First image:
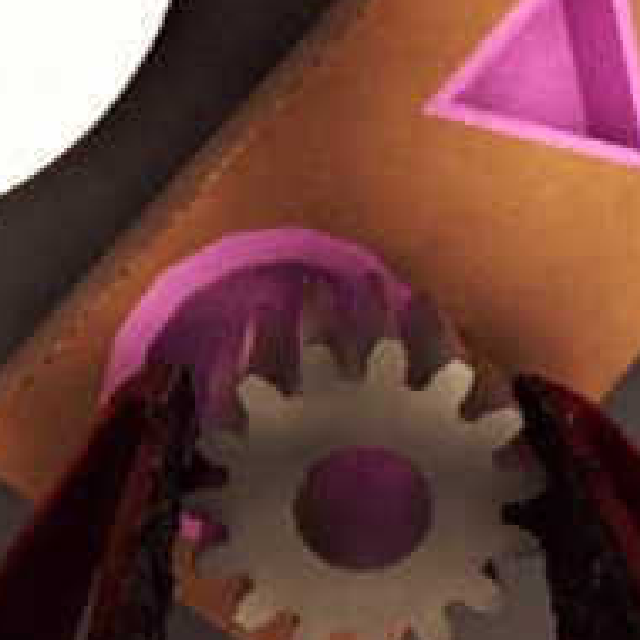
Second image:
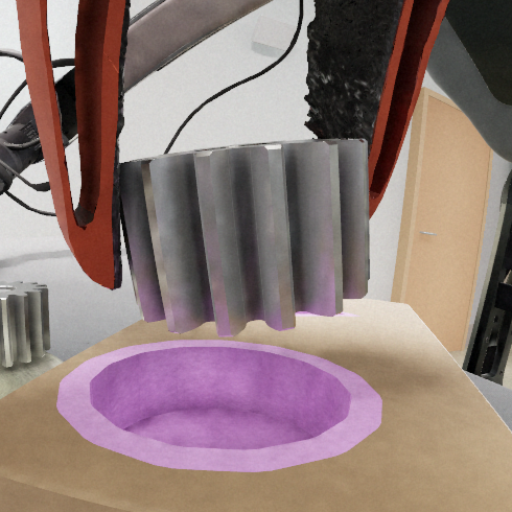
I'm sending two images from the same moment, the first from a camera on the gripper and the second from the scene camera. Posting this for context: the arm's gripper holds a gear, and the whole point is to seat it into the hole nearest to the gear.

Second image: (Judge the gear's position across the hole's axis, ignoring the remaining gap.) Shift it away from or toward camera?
Toward

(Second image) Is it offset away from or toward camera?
Away

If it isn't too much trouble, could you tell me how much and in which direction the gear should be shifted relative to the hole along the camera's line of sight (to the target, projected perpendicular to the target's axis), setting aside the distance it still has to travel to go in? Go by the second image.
7 mm toward the camera

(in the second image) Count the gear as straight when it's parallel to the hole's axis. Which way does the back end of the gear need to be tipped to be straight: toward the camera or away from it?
The back end needs to be tipped away from the camera.

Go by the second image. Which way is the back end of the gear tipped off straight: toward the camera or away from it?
The back end is tipped toward the camera.

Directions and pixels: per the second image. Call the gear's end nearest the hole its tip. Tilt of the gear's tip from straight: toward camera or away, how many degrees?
Away, 10°

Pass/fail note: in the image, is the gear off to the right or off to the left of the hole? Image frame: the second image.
Off to the right

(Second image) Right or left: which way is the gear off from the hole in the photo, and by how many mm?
Right, 5 mm

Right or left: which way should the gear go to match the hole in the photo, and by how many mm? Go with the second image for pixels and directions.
Left, 5 mm

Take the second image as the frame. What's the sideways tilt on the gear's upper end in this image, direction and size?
Left, 10°
